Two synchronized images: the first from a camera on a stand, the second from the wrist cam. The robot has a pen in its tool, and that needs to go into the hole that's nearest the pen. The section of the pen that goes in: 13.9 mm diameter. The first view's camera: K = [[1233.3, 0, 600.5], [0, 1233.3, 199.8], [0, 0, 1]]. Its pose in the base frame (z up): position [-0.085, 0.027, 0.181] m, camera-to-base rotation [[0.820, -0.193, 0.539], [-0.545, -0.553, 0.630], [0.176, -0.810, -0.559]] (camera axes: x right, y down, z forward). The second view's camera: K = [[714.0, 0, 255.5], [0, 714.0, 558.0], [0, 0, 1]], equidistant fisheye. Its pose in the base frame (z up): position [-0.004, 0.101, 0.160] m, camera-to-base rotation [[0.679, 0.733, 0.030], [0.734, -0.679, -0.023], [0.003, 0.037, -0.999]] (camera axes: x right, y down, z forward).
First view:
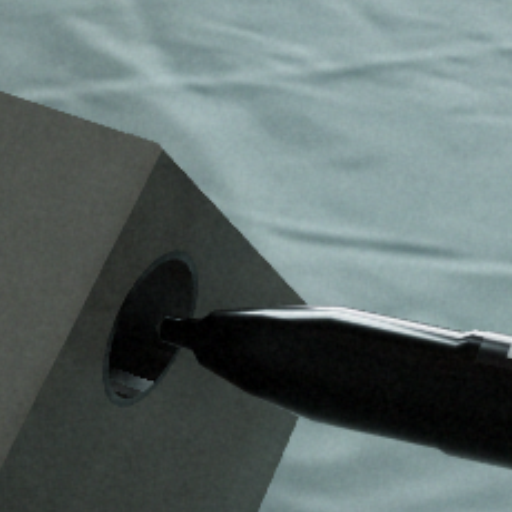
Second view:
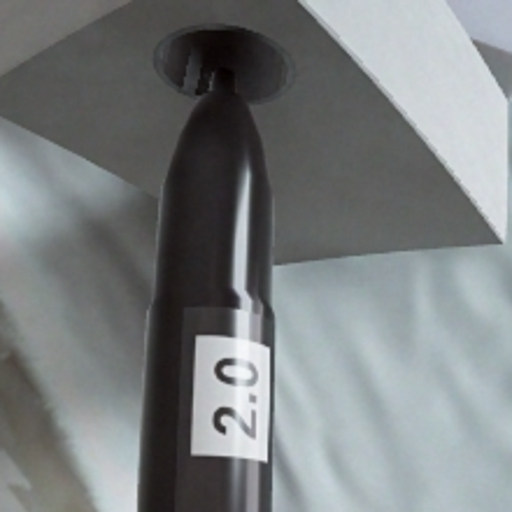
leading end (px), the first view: (155, 326)
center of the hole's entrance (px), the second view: (224, 68)
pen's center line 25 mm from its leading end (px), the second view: (215, 220)
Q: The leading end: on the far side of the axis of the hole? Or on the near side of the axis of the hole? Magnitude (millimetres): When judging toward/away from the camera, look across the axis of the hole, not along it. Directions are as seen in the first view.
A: 0 mm
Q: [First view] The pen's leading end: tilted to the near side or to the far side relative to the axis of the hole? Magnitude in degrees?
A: near side, 1°
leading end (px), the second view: (224, 68)
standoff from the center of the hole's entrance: 0 mm
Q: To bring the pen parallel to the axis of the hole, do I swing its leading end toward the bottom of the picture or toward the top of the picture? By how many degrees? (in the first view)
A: up, 7°
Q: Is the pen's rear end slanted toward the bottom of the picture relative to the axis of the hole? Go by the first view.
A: no
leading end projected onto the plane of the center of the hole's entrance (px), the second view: (224, 66)
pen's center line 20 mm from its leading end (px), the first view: (315, 360)
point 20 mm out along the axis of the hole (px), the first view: (305, 382)
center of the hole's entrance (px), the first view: (153, 328)
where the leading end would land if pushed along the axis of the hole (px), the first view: (153, 325)
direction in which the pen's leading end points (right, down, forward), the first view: [-0.98, -0.19, 0.09]
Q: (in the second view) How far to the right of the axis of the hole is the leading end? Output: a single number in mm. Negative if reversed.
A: 0
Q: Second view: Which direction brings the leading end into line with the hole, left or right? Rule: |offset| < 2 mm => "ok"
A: ok
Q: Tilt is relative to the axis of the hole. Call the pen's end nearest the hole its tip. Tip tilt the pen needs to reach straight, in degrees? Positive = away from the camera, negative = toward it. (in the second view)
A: -5°
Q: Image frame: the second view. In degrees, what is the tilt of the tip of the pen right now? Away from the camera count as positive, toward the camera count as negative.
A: +5°
